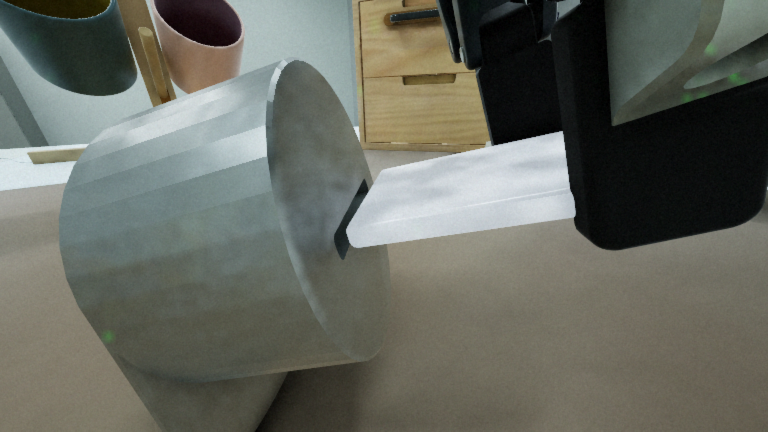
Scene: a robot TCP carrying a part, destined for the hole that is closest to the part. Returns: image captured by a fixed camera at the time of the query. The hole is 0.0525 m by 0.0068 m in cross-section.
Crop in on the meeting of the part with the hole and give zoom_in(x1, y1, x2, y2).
zoom_in(280, 40, 630, 390)
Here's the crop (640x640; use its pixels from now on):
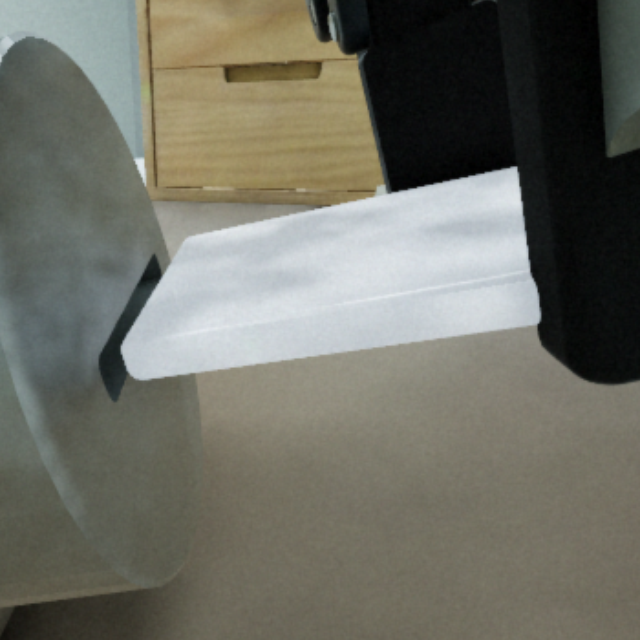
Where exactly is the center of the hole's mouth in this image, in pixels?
(140, 307)
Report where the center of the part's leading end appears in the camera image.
(162, 290)
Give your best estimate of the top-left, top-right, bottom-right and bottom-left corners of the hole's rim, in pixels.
(154, 250), (163, 278), (114, 408), (95, 362)
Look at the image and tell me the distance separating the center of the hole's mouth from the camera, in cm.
8.0 cm
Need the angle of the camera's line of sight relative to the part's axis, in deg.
74
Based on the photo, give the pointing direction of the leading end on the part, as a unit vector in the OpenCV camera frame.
[-0.96, 0.16, 0.23]
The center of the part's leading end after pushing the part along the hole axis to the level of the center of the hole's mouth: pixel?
(137, 297)
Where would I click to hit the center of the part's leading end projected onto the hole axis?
(166, 301)
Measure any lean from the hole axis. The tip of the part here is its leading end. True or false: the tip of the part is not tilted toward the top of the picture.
False
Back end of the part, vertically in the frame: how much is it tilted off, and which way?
3°, down
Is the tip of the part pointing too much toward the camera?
No
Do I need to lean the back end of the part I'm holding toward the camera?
No.
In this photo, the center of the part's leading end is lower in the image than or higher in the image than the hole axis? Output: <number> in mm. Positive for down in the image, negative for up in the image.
-2
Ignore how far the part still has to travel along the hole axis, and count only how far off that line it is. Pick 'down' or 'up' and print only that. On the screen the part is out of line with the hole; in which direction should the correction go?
down
